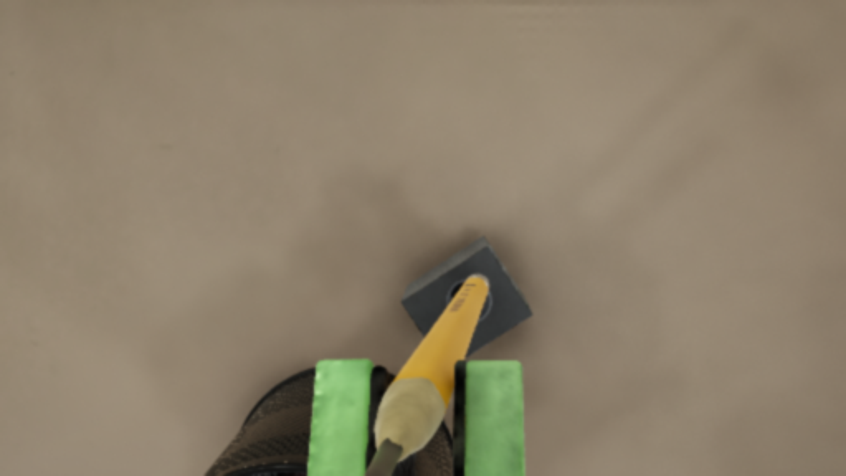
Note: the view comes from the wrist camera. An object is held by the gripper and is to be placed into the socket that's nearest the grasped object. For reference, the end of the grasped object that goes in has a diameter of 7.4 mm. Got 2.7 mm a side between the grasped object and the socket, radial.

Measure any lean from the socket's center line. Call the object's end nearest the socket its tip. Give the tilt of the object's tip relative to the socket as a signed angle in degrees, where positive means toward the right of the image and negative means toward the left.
+4°
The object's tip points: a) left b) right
b
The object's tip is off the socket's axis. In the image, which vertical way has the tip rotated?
Down
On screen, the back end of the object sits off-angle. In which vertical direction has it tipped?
Up
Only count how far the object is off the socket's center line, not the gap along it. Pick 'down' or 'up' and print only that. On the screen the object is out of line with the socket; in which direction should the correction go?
down
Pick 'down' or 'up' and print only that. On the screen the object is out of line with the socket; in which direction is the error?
up
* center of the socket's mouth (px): (469, 301)
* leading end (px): (477, 284)
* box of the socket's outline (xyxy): [448, 281, 489, 321]
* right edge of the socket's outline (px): (489, 301)
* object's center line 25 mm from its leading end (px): (473, 292)
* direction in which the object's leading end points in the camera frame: [0.11, -0.03, 0.99]
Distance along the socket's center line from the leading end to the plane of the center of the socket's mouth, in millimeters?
Hard to tell when looking along the axis: probably 0 to 10 mm. A look from the side would settle it.
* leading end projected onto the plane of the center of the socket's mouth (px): (477, 282)
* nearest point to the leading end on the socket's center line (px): (469, 304)
